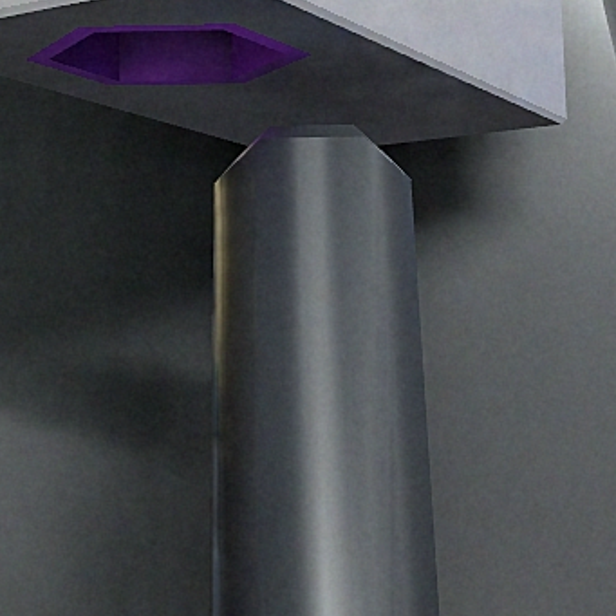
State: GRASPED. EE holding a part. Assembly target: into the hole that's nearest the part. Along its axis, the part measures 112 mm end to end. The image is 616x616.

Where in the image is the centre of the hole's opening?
(167, 57)
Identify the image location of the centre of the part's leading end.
(311, 162)
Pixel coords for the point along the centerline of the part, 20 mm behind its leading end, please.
(317, 376)
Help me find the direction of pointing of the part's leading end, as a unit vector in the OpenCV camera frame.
[0.01, -0.85, 0.53]
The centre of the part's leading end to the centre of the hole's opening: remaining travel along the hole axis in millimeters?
7.8 mm
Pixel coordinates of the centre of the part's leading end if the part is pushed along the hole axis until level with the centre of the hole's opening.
(310, 75)
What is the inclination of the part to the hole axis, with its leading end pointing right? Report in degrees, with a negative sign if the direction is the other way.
0
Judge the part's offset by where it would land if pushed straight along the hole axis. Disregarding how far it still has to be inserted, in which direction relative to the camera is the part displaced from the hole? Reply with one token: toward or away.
away
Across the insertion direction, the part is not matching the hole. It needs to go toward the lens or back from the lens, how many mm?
Toward the lens, 6.8 mm.
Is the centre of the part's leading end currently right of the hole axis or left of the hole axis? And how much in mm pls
right, 12.3 mm
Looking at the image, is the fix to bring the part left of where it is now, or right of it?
The fix is to bring it left.
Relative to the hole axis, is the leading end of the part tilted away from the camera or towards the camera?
away
